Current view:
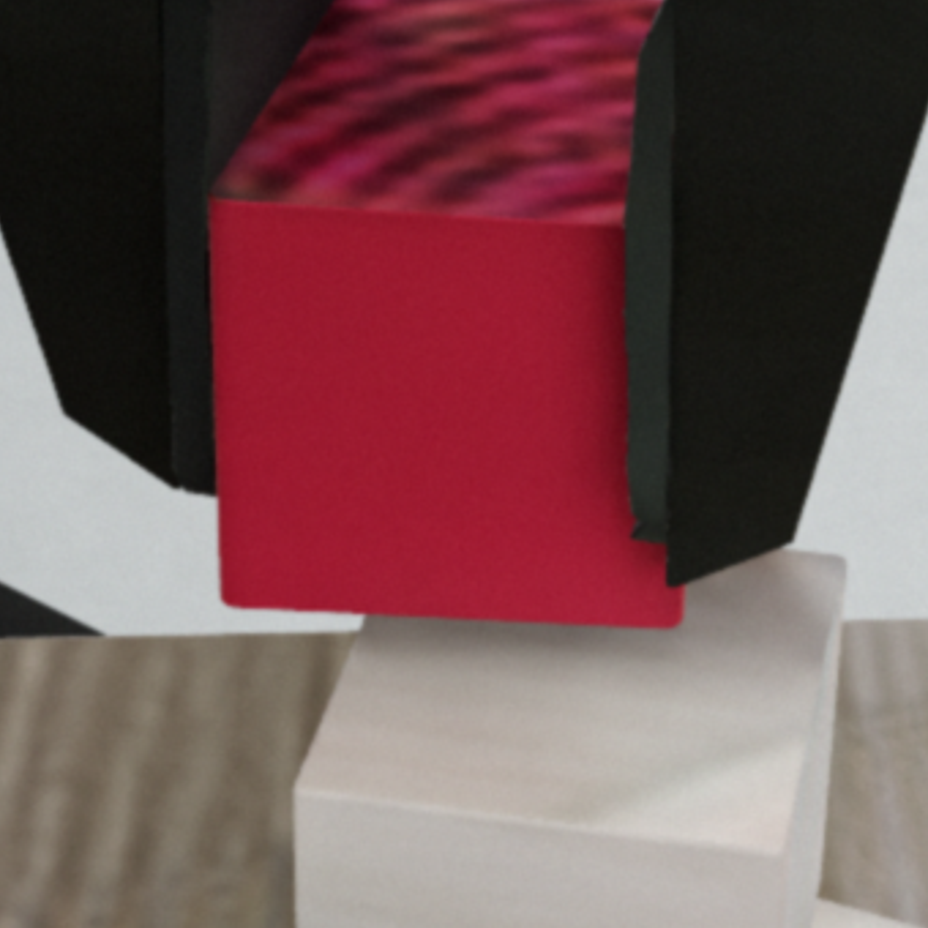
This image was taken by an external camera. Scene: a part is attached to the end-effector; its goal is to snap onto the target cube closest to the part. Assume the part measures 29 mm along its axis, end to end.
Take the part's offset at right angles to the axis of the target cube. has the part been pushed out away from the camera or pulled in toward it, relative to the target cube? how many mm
pushed out away from the camera, 12.7 mm
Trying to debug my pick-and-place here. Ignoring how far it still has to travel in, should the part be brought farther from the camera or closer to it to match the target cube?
Closer
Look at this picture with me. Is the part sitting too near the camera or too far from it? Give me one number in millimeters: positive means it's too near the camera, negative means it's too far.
-12.7 mm
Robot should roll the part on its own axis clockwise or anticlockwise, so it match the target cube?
clockwise
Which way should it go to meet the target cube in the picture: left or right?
Right
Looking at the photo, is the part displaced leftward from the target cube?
Yes
